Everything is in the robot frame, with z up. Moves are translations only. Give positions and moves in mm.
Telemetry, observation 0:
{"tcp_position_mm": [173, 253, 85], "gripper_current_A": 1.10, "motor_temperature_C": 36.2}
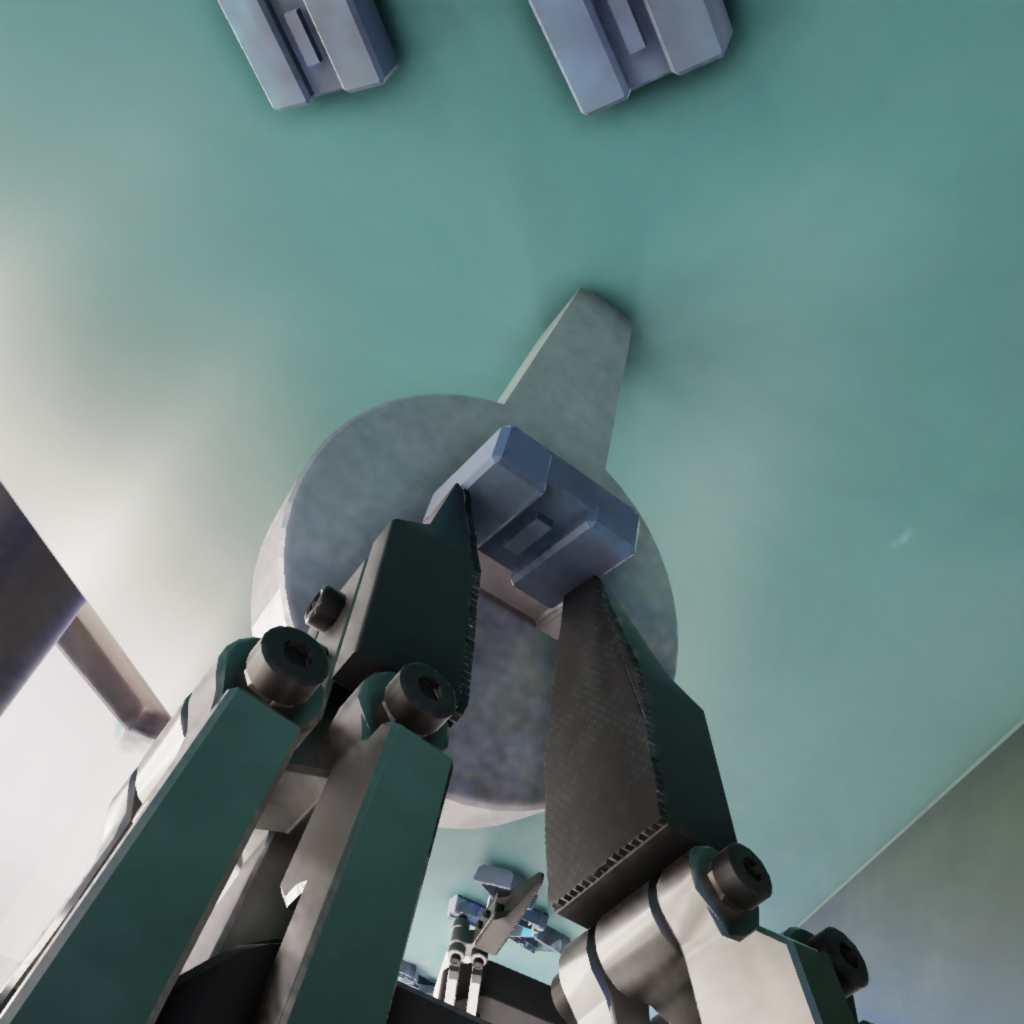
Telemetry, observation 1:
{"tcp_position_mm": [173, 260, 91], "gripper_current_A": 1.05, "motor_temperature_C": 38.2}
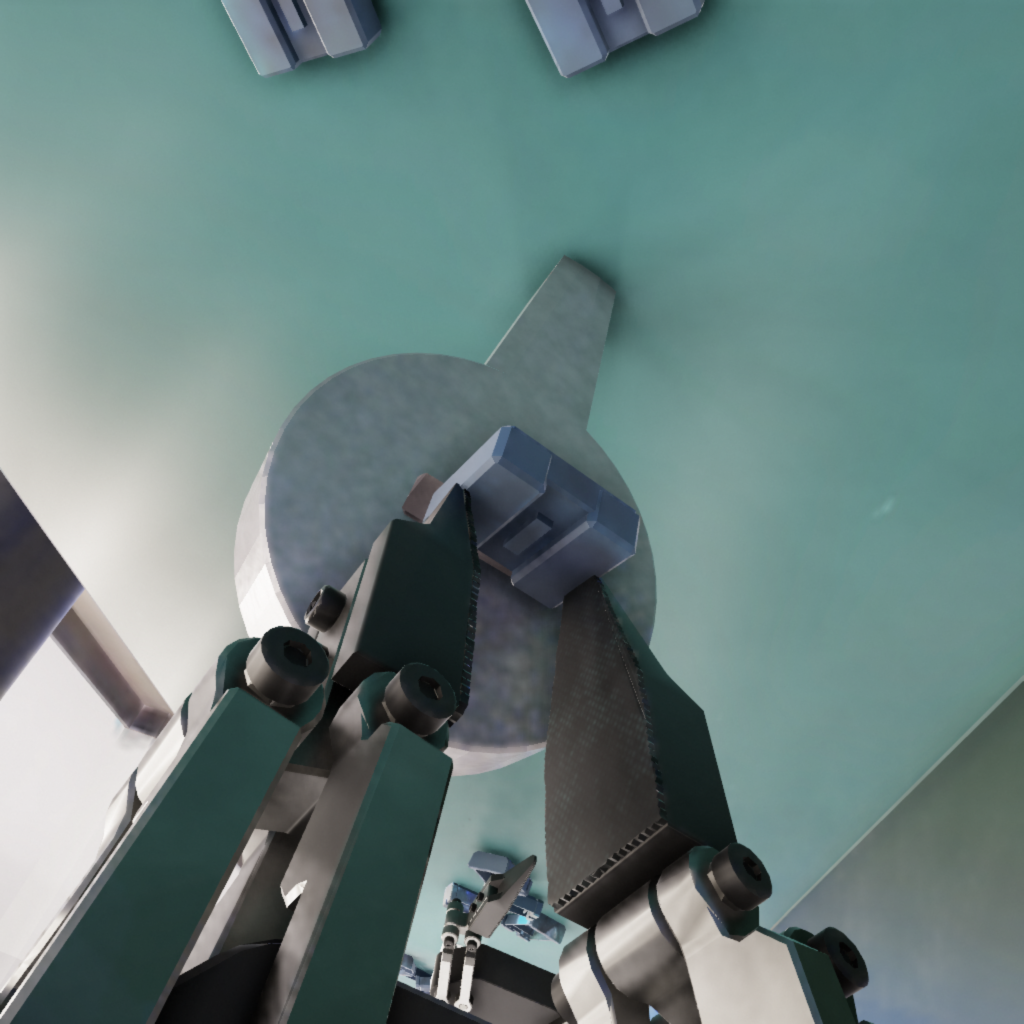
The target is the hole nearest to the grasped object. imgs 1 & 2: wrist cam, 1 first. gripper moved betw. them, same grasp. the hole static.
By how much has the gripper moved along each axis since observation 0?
[0, 7, 6]
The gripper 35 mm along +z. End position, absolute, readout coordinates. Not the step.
[173, 260, 126]
